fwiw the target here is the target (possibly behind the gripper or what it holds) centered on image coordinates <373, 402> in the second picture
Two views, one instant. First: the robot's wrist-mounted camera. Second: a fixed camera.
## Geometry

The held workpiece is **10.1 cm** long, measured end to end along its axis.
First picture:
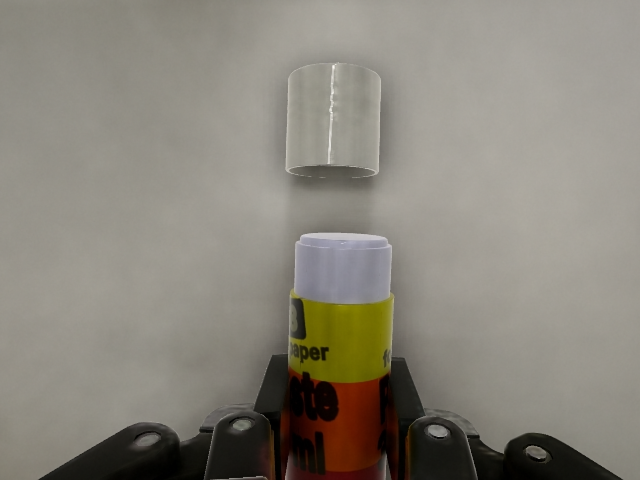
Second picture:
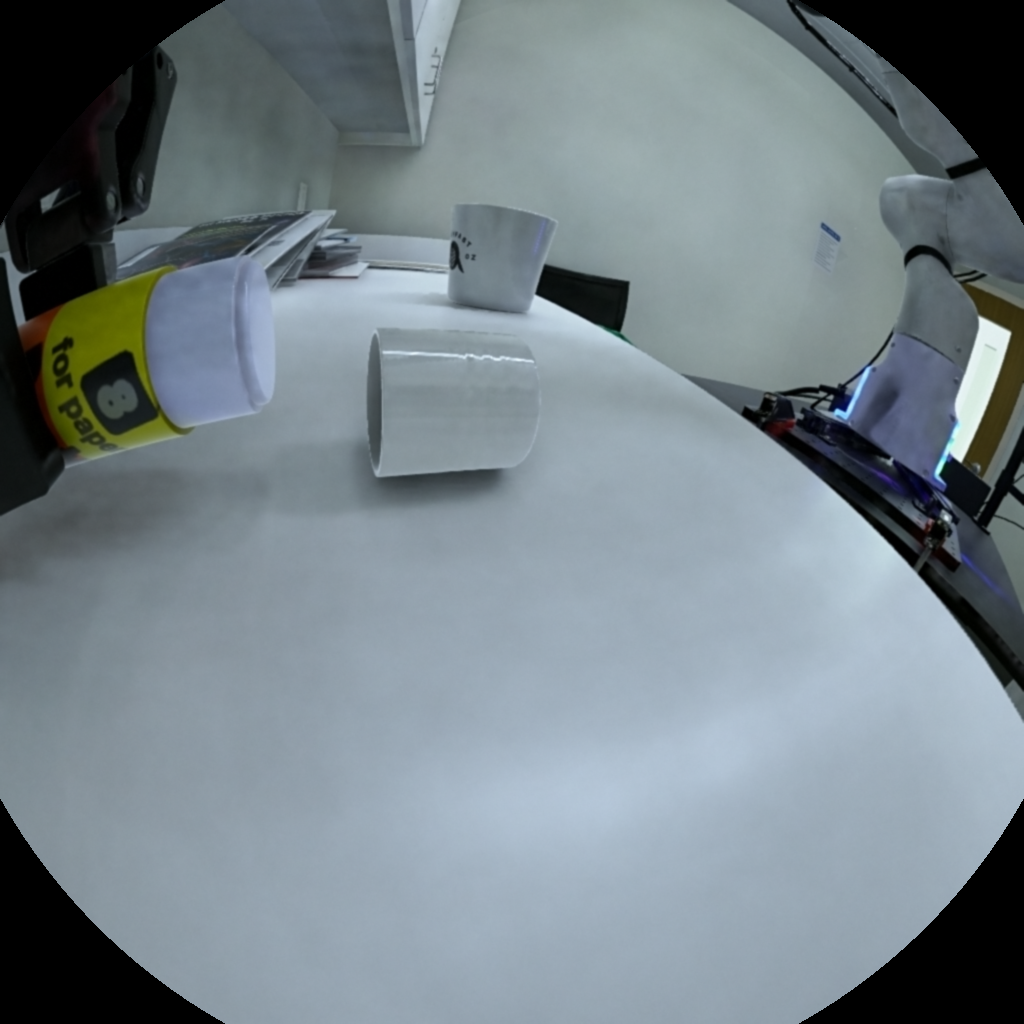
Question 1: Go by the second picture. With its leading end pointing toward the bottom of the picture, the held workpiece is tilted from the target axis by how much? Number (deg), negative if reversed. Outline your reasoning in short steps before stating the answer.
Leading end at [264, 331]
30 mm back along its center line: [114, 368]
If it were straight, that would be at [110, 354]
The difference has a component of 14.2 px toward the bottom of the picture
At about 5.71 px/mm, that's 14.2 / 5.71 = 2.5 mm
Its rear end leans asin(2.5 / 30) = 5° that way, so its leading end points toward the top of the picture
So: -5
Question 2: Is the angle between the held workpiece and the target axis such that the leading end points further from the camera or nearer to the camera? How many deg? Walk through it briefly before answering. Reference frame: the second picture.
Leading end at [264, 331]
30 mm back along its center line: [114, 368]
If it were straight, that would be at [110, 354]
The difference has a component of 2.2 px further from the camera
At about 2.5 px/mm, that's 2.2 / 2.5 = 0.9 mm
Its rear end leans asin(0.9 / 30) = 2° that way, so its leading end points nearer to the camera
So: 2° nearer
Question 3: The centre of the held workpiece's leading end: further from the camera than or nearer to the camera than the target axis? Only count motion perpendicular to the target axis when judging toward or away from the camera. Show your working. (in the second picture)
The second picture: leading end at [264, 331], target at [373, 402]
The first picture: leading end at [343, 236], target at [331, 172]
Let g be the gap along the axis, d the offset away from the second picture's camera, and s the offset downward in the second picture
s ≈ -13.9 mm
In the second picture it looks 18.8 mm out along the axis: 0.99 g + 0.11 d + 0.01 s = 18.8
In the first picture it looks 3.9 mm across the axis (right is positive): -0.96 d + 0.29 s = 3.9
Solving: g = 20.0 mm, d = -8.3 mm
So: Nearer
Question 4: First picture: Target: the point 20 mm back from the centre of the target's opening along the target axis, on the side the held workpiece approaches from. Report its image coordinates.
[330, 235]
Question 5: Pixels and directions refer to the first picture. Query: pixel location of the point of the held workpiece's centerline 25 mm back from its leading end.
[340, 323]
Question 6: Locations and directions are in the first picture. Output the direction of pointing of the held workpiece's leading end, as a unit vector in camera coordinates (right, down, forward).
[0.03, -0.99, -0.10]
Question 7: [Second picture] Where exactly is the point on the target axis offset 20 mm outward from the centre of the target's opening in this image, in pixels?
[271, 409]
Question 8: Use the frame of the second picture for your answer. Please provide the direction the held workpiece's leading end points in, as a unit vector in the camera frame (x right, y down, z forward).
[0.92, -0.17, 0.37]
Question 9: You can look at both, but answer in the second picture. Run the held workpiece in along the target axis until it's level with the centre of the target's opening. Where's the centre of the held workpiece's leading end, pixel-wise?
[379, 326]
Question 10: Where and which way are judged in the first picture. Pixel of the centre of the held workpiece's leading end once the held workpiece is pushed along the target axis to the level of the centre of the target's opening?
[346, 164]
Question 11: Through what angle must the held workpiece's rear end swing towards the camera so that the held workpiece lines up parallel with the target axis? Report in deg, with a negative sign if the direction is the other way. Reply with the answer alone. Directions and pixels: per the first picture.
+5
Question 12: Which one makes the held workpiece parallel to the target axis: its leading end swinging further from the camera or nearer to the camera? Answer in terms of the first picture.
Further
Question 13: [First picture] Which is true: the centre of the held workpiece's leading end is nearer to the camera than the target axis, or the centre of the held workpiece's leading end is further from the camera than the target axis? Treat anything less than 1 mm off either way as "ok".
Nearer
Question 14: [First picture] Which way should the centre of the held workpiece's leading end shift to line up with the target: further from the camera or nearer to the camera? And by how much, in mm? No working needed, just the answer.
15.7 mm further
